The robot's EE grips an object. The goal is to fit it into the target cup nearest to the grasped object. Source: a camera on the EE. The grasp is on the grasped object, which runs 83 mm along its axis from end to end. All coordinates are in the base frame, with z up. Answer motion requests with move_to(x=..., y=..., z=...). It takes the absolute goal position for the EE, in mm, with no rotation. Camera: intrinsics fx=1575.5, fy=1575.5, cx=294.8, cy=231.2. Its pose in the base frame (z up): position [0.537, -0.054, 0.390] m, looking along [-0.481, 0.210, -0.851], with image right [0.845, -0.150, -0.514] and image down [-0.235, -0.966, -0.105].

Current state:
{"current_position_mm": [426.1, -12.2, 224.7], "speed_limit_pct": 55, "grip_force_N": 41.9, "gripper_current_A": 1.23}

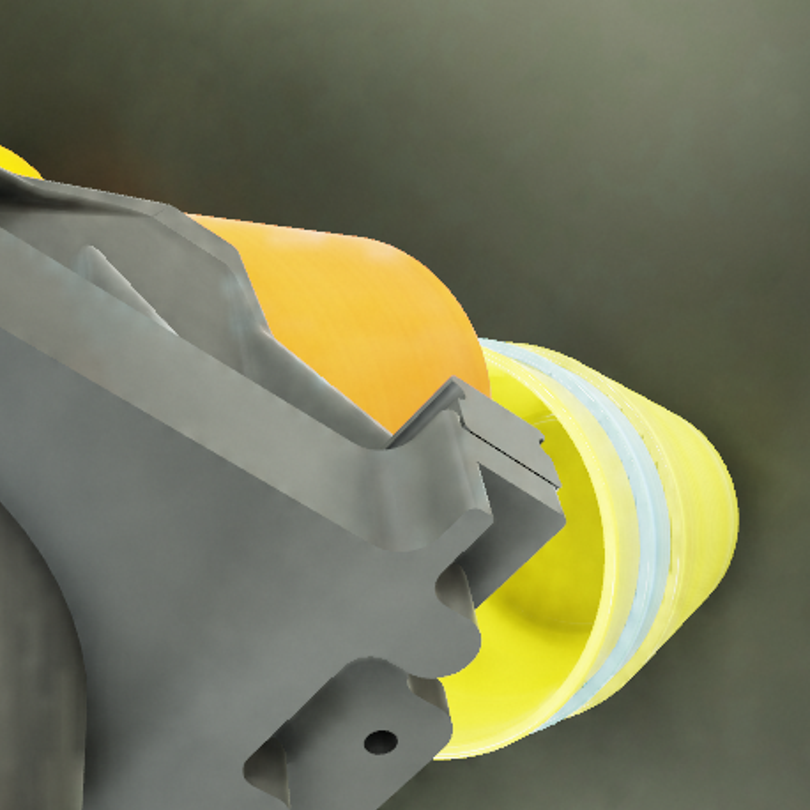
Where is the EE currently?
[426.1, -12.2, 224.7]
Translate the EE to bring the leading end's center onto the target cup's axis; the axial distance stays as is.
move_to(x=419.0, y=-38.9, z=224.7)
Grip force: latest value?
41.9 N
